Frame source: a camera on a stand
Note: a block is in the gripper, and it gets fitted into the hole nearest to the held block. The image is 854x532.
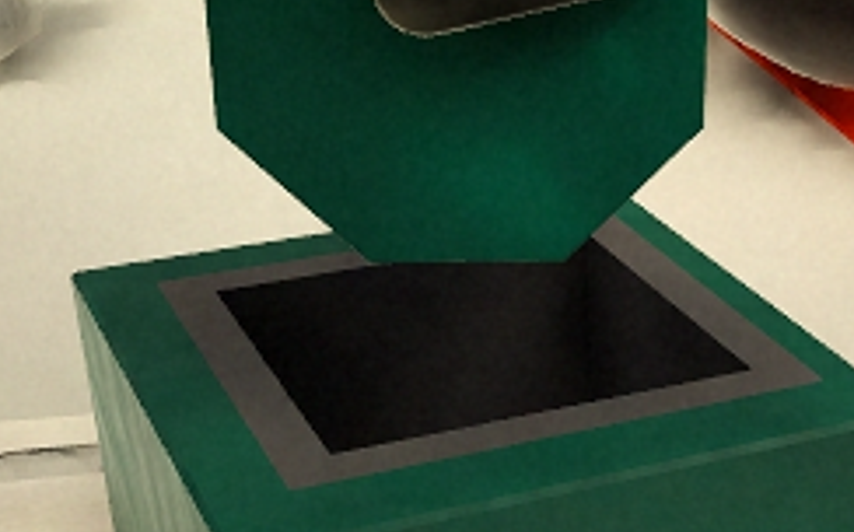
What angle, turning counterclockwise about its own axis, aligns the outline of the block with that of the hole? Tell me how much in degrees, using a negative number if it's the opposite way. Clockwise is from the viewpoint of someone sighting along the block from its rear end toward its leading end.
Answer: 18.6

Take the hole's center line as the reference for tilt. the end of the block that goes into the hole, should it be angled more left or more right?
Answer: right

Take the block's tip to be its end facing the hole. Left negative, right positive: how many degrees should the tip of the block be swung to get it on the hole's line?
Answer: 2.1°
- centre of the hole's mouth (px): (472, 328)
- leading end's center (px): (464, 184)
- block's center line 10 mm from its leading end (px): (461, 77)
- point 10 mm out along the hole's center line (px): (466, 229)
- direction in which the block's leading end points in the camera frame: [-0.04, 0.87, 0.49]
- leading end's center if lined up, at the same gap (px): (462, 183)
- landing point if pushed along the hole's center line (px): (473, 330)
